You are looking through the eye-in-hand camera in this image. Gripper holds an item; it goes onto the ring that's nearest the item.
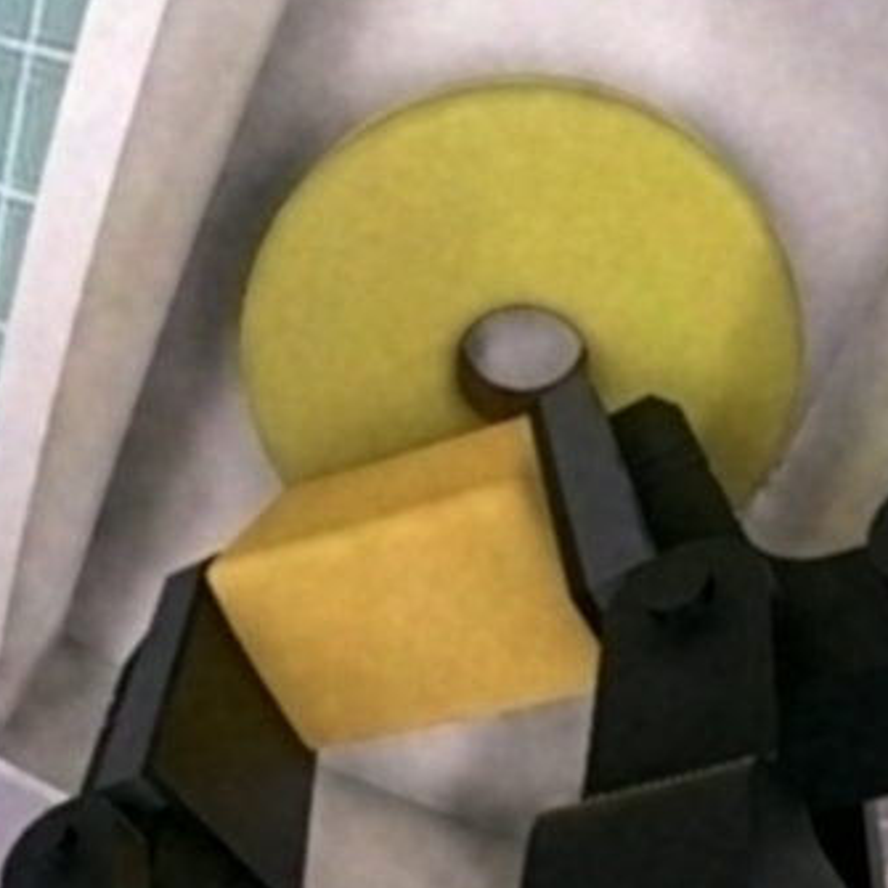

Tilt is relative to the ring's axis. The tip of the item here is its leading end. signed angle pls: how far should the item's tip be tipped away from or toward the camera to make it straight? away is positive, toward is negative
-3°
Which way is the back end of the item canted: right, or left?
It's canted left.
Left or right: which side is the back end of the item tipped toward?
Left
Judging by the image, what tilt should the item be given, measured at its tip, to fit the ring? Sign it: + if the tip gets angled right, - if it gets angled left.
-9°
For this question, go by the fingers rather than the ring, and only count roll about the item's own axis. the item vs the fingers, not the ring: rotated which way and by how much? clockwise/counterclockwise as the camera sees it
clockwise, 6°
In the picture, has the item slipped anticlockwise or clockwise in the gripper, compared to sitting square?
clockwise
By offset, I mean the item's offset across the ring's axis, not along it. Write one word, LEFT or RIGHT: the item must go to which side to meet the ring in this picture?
RIGHT
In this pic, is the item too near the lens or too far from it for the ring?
Too far
